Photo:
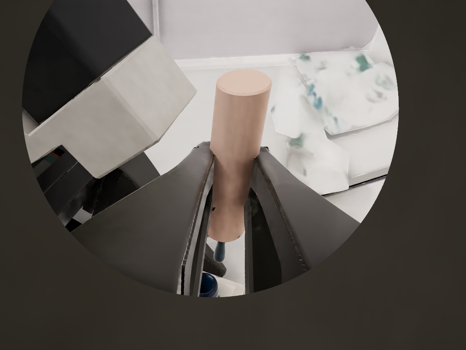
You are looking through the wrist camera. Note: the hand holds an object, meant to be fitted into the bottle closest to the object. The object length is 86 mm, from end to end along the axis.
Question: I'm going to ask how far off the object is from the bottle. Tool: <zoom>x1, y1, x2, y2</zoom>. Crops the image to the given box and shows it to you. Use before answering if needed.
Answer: <zoom>150, 170, 280, 300</zoom>
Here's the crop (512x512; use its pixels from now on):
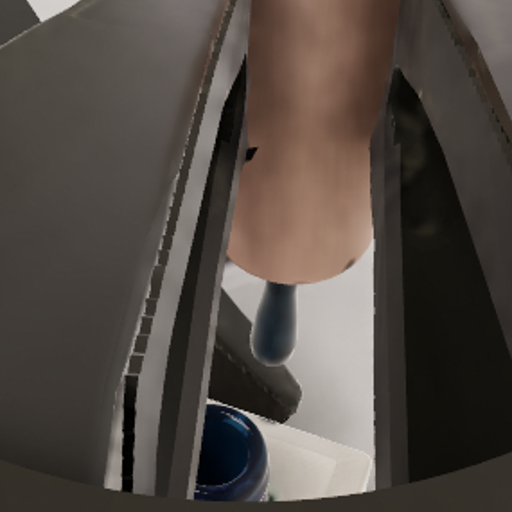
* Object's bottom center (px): [271, 352]
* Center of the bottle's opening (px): [211, 448]
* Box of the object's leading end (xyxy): [250, 334, 293, 371]
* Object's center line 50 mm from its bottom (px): [317, 29]
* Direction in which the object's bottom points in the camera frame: [-0.10, 0.67, 0.74]
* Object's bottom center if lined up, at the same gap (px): [213, 426]
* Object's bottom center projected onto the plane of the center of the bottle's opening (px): [268, 375]

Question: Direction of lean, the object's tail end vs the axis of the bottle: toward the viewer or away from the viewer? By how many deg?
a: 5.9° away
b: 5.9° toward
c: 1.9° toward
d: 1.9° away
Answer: b

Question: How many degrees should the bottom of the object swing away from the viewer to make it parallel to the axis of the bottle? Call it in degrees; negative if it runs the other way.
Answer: -5.9

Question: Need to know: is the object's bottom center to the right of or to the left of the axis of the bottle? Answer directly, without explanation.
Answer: Right

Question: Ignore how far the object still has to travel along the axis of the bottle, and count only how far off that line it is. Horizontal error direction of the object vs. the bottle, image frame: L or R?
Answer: R

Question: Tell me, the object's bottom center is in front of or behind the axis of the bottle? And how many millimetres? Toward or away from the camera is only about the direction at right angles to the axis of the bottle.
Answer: Behind, 9.4 mm

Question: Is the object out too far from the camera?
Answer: Yes
